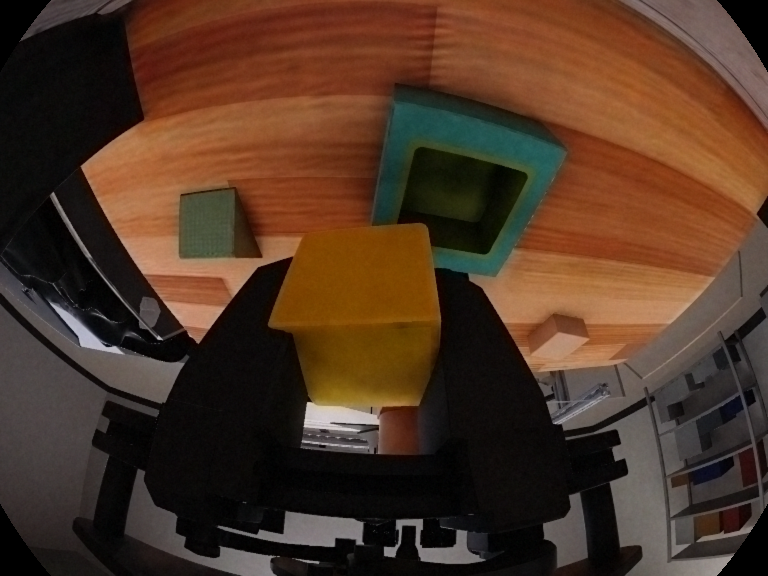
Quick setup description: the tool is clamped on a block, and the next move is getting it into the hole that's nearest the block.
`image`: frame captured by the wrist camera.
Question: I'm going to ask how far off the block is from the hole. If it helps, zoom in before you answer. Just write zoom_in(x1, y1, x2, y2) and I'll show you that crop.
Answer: zoom_in(170, 90, 580, 500)
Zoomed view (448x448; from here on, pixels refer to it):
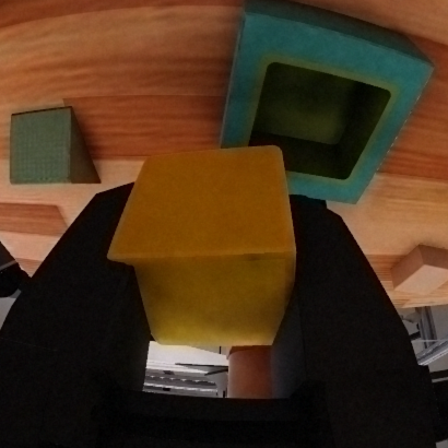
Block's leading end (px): [220, 202]
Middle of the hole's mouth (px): [314, 128]
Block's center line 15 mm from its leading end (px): [215, 251]
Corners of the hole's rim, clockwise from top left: [268, 60], [393, 91], [346, 180], [243, 164]
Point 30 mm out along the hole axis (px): [333, 214]
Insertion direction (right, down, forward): [0.04, -0.78, 0.63]
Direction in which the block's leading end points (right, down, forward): [0.03, -0.68, 0.73]
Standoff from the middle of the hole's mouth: 22.7 mm
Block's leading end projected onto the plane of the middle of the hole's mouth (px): [225, 141]
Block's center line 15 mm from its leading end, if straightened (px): [215, 257]

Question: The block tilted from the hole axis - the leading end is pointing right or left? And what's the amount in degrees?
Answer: 1° left

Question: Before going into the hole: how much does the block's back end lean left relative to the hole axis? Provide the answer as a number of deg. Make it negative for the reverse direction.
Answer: -1

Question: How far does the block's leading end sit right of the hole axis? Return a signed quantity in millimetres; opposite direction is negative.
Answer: -24.9

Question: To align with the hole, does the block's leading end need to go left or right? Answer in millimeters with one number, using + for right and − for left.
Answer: 24.9

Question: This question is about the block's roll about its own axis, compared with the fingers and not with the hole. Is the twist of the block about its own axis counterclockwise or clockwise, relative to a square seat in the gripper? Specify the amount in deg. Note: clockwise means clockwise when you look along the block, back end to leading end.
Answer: 11° counterclockwise

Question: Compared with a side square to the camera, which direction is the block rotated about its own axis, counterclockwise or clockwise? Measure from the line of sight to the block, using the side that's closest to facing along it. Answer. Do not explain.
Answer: Counterclockwise

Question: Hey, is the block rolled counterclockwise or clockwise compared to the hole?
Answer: Counterclockwise

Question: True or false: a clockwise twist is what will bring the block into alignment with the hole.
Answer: True

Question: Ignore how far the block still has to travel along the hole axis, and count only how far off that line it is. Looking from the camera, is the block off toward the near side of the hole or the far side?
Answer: Far side

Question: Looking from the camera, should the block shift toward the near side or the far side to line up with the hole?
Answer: Near side

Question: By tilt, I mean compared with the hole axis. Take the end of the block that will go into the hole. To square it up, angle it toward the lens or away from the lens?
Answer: Toward the lens
